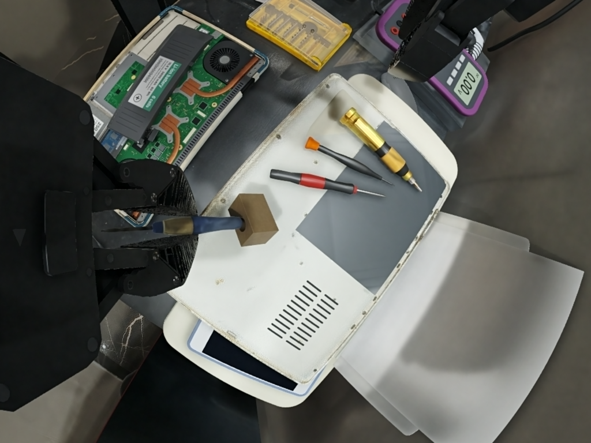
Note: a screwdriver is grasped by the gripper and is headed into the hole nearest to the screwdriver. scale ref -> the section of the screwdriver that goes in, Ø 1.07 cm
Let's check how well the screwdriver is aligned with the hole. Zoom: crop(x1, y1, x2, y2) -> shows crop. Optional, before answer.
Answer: crop(180, 170, 280, 270)
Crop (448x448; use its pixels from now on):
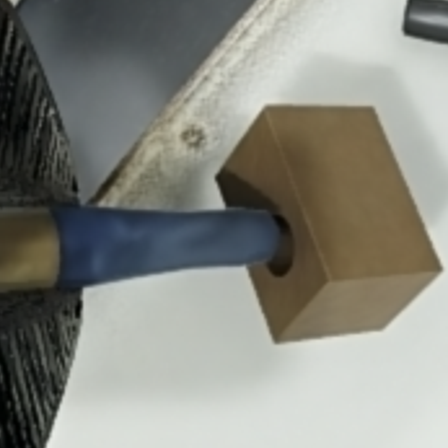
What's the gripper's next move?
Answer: Swing the screwdriver's back end 2° towards the camera, pivoting on its leading end. Move the screwdriver 2 mm down in the image and 2 mm away from the camera. Then slide it straight in.
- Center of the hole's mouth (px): (277, 245)
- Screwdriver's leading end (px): (274, 235)
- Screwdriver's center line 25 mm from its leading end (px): (150, 242)
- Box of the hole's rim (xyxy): [261, 214, 294, 276]
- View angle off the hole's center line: 58°
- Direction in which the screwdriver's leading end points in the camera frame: [0.75, -0.05, 0.66]
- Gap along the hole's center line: 2 mm
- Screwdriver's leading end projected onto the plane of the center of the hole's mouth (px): (283, 234)
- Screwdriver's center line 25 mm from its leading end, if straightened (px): (152, 243)
